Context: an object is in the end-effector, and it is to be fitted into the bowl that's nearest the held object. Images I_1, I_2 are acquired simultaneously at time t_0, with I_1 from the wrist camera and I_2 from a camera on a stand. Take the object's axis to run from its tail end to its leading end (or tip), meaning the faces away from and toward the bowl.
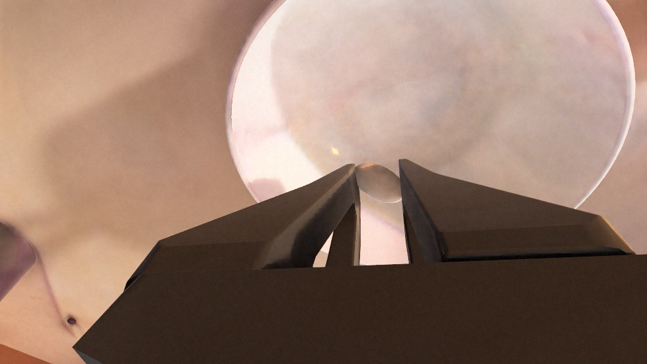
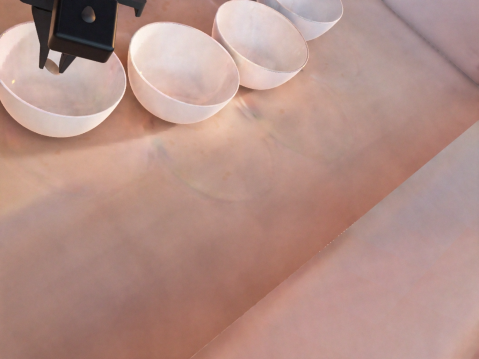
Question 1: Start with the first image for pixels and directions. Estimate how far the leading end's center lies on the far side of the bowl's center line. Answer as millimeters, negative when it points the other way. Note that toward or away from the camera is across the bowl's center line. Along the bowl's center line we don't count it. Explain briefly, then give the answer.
The first image: leading end at [379, 181], bowl at [408, 156]
The second image: leading end at [51, 67], bowl at [61, 67]
Let g be the gap along the axis, d the offset away from the first image's camera, and s the offset to the right in the first image
s ≈ -9.2 mm
In the first image it looks 7.7 mm out along the axis: 0.59 g + 0.8 d + 0.05 s = 7.7
In the second image it looks -3.3 mm out along the axis: 0.73 g - 0.68 d + 0.05 s = -3.3
Solving: g = 3.3 mm, d = 7.7 mm
So: 7.7
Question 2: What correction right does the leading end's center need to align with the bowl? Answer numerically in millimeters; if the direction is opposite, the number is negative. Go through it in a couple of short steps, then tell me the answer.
Leading end at [379, 181], bowl at [408, 156]
Gap along the axis ≈ 3.3 mm
Pushed straight in, it lands at [379, 175]
Its miss has a component of 28.6 px left
Scale that way ≈ 3.12 px/mm
Offset = 28.6 / 3.12 = 9.2 mm
So: 9.2
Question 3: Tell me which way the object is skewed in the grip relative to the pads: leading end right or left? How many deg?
Unclear from this view: probably between 19 deg left and 10 deg right. A closer look or another angle would help.
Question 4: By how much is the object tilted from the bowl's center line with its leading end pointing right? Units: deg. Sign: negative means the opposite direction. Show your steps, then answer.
Leading end at [379, 181]
10 mm back along its center line: [382, 201]
If it were straight, that would be at [378, 202]
The difference has a component of 3.8 px right
At about 3.29 px/mm, that's 3.8 / 3.29 = 1.2 mm
Its tail end leans asin(1.2 / 10) = 7° that way, so its leading end points left
So: -7
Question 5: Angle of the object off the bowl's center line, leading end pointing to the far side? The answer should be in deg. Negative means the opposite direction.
1
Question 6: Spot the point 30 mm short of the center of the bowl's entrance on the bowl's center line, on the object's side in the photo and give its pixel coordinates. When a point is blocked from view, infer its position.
[411, 225]
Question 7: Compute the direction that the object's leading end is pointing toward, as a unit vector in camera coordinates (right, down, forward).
[0.03, -0.63, 0.78]
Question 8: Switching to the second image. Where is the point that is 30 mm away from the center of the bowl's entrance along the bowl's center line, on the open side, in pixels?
[68, 42]
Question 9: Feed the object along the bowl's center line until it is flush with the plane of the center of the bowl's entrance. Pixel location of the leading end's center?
[50, 70]
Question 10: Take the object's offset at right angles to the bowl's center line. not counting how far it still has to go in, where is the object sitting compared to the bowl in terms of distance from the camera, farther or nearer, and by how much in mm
nearer, 8.3 mm
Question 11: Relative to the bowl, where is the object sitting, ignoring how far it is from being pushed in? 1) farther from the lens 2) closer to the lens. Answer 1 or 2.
2
